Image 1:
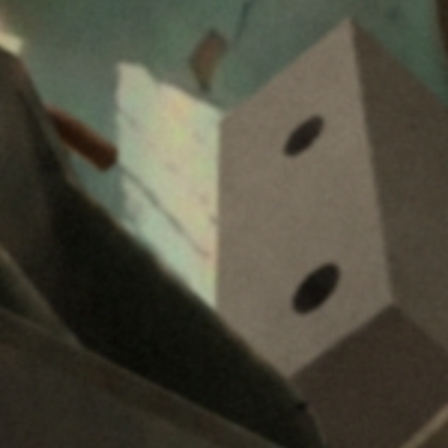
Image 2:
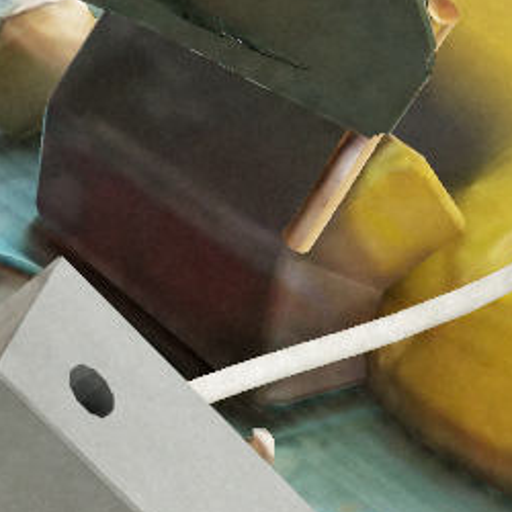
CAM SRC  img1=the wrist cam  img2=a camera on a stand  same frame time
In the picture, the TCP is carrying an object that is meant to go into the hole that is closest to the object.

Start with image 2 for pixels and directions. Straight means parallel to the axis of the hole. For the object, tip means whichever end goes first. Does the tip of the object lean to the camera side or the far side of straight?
It leans to the far side, by 2°.
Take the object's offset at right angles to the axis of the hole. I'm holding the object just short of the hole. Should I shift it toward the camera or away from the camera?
I should shift it toward the camera.
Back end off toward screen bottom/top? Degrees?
Toward screen top, 17°
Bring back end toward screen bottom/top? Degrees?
Toward screen bottom, 17°
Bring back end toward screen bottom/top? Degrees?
Toward screen bottom, 17°
